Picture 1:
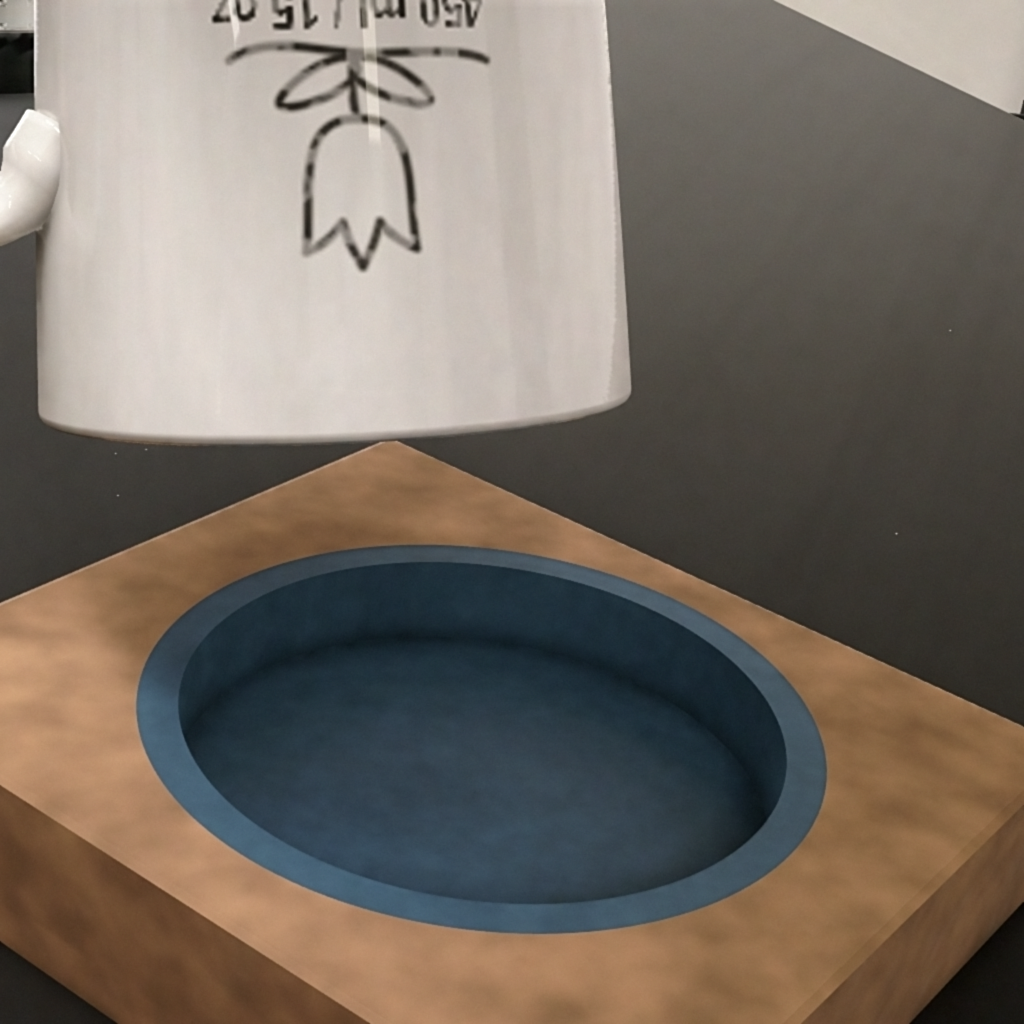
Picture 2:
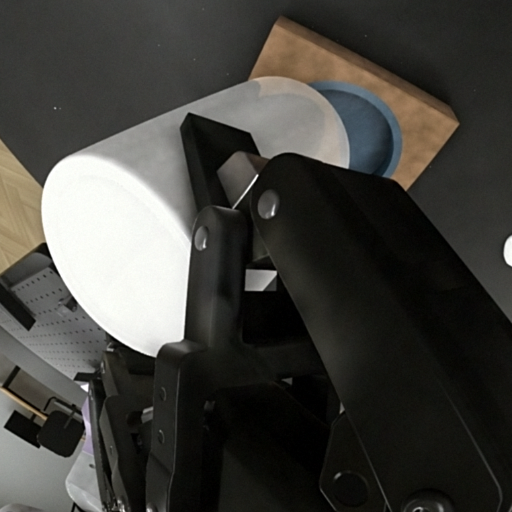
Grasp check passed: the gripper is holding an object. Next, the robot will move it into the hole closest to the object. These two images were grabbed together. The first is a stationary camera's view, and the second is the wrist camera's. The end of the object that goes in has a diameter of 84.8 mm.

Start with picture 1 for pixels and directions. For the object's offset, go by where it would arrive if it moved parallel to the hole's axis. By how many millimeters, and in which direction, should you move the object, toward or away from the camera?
23.8 mm toward the camera

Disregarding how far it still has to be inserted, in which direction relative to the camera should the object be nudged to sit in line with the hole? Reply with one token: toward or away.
toward

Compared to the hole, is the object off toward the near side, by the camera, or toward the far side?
Toward the far side, 23.8 mm.

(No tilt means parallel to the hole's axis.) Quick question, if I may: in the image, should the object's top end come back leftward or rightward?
It should come back 9° rightward.

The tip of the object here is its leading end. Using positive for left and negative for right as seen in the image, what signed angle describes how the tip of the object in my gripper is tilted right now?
-9°

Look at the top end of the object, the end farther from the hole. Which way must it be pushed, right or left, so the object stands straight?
Right

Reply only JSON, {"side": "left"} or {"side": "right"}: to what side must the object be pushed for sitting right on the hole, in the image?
{"side": "right"}

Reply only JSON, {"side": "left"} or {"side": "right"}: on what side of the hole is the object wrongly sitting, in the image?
{"side": "left"}

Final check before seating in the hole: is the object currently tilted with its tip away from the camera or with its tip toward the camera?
It is tilted with its tip 17° toward the camera.

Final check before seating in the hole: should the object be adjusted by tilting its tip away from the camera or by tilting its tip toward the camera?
It should be adjusted by tilting its tip 17° away from the camera.

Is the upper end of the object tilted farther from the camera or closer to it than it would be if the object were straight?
farther
